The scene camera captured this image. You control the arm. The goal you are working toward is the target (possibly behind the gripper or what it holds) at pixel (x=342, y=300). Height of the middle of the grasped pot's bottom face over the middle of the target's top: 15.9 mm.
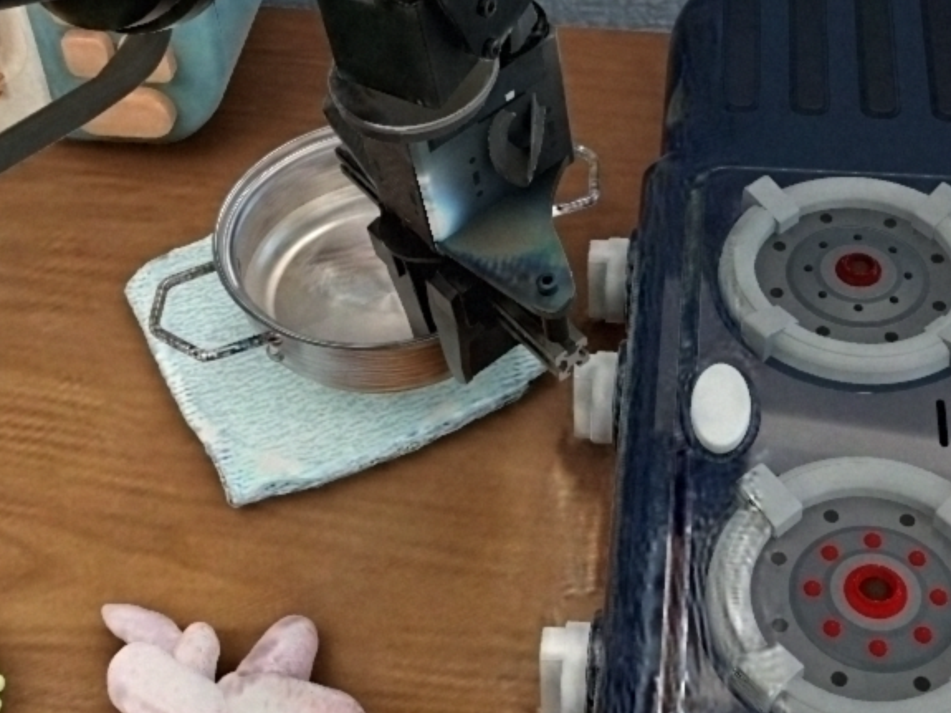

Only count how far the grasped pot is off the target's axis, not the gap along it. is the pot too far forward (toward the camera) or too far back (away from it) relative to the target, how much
too far forward, 16.4 mm

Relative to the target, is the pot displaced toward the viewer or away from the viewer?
Toward the viewer

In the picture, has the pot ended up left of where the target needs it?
No

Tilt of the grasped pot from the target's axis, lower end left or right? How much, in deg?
0.4 degrees left

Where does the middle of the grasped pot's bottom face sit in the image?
[390, 295]

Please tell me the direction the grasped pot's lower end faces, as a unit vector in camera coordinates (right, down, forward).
[0.03, 0.71, 0.70]

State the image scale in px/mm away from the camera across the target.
2.2

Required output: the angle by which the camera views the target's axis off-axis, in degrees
43.9

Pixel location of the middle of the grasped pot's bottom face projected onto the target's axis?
[336, 266]

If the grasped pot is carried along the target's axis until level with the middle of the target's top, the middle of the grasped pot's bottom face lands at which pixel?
[395, 328]
